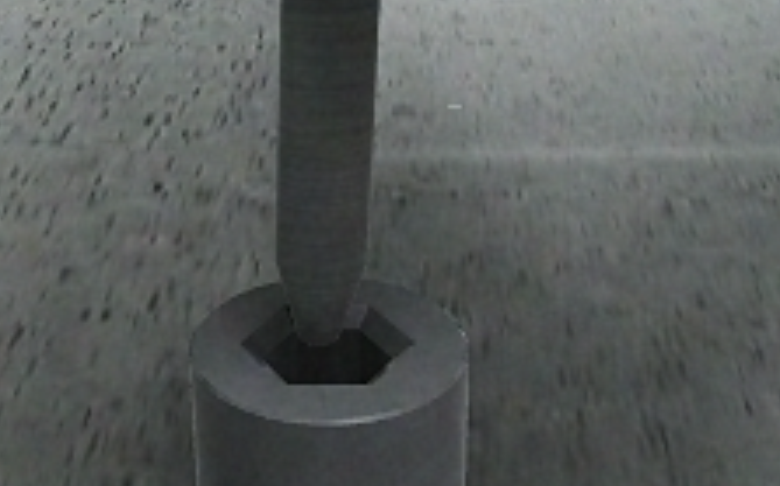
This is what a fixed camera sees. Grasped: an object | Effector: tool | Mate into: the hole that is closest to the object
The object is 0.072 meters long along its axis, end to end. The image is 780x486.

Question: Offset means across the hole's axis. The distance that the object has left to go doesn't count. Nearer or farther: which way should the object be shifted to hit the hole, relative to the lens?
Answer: Farther
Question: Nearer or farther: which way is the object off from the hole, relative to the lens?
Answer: Nearer
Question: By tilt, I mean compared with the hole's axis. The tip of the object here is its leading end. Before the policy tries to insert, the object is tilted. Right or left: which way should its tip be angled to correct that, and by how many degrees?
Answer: Right, 3 degrees
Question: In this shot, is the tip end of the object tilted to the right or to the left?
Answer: It's tilted to the left.
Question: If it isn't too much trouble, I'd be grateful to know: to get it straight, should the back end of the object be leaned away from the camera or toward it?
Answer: Toward
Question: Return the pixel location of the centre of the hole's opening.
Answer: [326, 343]
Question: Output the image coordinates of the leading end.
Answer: [318, 338]
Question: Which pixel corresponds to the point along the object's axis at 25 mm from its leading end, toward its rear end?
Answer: [328, 31]
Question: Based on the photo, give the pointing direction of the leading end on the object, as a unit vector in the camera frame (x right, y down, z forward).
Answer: [0.05, 0.90, 0.42]
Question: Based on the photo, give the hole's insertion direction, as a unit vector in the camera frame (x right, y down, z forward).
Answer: [0.10, 0.87, 0.48]
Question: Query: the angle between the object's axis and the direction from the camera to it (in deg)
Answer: 62 degrees
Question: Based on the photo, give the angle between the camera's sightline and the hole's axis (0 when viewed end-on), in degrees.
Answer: 58 degrees
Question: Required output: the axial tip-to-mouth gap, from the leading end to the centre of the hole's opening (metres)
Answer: 0.003 m
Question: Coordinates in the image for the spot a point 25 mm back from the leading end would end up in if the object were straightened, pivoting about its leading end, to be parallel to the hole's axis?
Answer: [311, 40]
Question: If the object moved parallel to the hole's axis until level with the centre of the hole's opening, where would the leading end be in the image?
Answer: [318, 368]
